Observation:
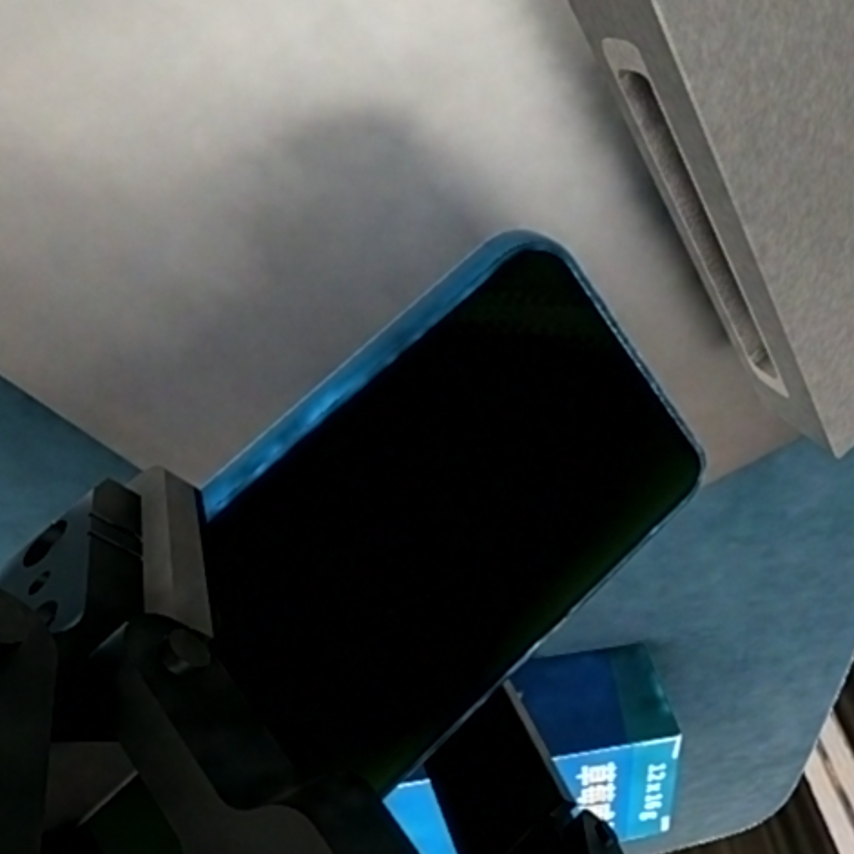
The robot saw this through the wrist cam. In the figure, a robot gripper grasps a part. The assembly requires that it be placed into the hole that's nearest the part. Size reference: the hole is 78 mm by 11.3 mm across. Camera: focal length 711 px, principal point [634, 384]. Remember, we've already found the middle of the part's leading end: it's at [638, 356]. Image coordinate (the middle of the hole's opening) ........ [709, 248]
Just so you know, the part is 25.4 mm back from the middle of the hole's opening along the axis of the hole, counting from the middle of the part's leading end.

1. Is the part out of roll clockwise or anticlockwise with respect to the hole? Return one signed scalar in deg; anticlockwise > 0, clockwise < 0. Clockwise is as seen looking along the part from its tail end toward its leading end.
0
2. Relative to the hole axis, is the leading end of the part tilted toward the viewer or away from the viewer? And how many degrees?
0°
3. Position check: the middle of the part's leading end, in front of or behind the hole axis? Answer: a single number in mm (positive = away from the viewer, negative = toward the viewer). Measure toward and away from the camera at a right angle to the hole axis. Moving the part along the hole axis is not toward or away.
-1
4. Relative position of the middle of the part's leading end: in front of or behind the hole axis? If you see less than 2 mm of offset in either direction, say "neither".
neither
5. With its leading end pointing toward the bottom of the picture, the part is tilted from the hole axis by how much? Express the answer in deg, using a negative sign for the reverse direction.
-3
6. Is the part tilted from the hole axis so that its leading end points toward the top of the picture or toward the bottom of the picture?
up
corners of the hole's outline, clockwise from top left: [612, 67], [646, 74], [782, 384], [751, 364]
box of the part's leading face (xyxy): [539, 222, 714, 459]
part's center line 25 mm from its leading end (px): [544, 444]
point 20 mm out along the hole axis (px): [634, 310]
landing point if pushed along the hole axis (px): [734, 277]
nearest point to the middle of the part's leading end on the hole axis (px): [613, 327]
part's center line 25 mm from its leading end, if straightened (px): [539, 438]
